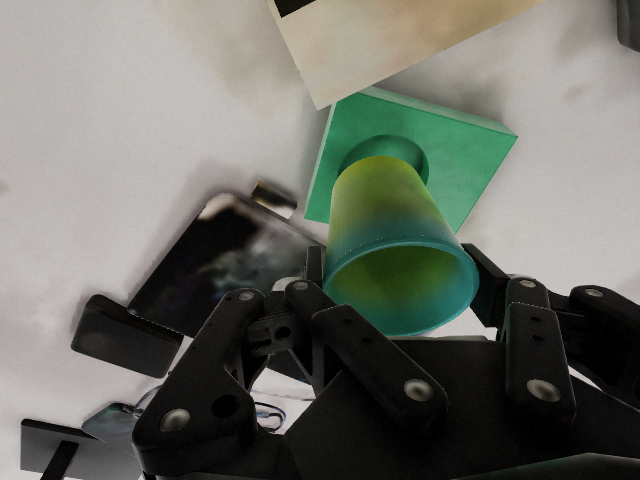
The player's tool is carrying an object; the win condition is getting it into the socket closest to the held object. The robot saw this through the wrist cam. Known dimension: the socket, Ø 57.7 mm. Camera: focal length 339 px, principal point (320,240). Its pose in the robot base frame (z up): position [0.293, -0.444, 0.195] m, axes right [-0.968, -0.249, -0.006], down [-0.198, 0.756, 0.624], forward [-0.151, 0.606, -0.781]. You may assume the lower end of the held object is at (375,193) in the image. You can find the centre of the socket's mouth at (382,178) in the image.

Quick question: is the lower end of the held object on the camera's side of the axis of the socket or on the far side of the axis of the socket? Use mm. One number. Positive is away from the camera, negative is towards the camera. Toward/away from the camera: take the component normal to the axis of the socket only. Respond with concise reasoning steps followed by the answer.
Leading end at (375,193), socket at (382,178)
Gap along the axis ≈ 20.9 mm
Pushed straight in, it lands at (371,176)
Its miss has a component of 5.3 px towards the camera
Scale that way ≈ 1.39 px/mm
Offset = 5.3 / 1.39 = 3.8 mm
So: -3.8
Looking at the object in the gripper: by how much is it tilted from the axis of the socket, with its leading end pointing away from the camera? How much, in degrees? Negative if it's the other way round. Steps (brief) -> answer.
Leading end at (375,193)
50 mm back along its center line: (388,254)
If it were straight, that would be at (389,248)
The difference has a component of 6.3 px away from the camera
At about 1.58 px/mm, that's 6.3 / 1.58 = 4.0 mm
Its back end leans asin(4.0 / 50) = 5° that way, so its leading end points towards the camera
So: -5
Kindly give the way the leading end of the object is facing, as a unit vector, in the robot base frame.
[0.03, -0.08, -1.00]
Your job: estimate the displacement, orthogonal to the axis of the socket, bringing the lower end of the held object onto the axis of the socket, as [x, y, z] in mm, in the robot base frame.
[-7.2, -0.2, 0.0]
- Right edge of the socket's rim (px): (428,165)
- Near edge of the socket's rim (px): (372,136)
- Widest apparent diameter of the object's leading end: 89 px
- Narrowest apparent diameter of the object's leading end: 70 px
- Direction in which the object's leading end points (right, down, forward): [0.00, -0.69, 0.73]
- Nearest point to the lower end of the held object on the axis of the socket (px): (387,195)
